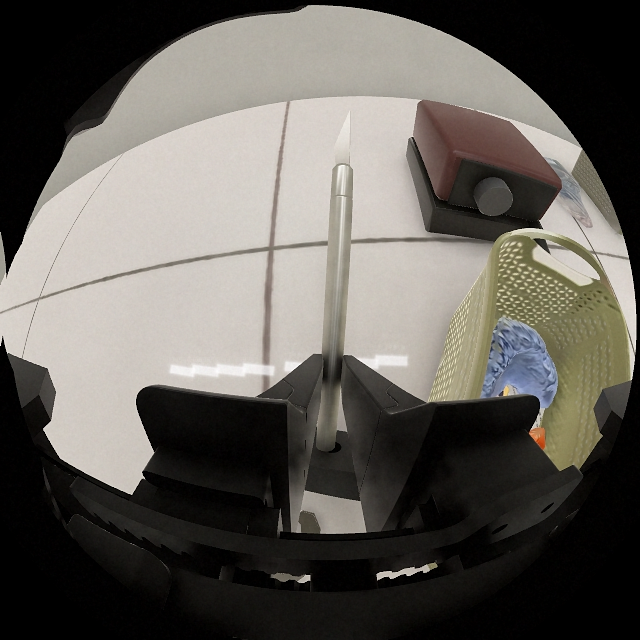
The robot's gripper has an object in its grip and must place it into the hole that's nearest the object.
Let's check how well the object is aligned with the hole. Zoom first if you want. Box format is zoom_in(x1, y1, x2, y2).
zoom_in(270, 370, 370, 470)
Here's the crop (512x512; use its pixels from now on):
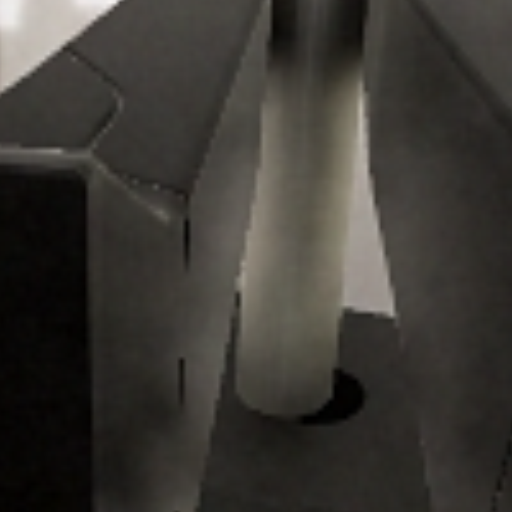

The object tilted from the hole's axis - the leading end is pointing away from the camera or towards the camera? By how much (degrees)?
away, 1 deg

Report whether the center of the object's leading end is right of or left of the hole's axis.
left

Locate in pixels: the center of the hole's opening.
[313, 393]

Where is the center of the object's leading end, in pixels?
[283, 394]

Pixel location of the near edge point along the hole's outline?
[310, 424]

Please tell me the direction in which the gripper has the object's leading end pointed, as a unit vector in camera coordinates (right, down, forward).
[-0.05, 0.98, 0.16]

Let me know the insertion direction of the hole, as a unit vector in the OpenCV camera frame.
[-0.06, 0.99, 0.14]

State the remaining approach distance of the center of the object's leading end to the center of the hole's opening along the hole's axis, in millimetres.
1 mm

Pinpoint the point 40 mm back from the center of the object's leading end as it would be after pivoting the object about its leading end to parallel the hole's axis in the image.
[315, 16]

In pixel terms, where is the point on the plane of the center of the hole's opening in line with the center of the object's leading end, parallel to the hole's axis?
[282, 406]
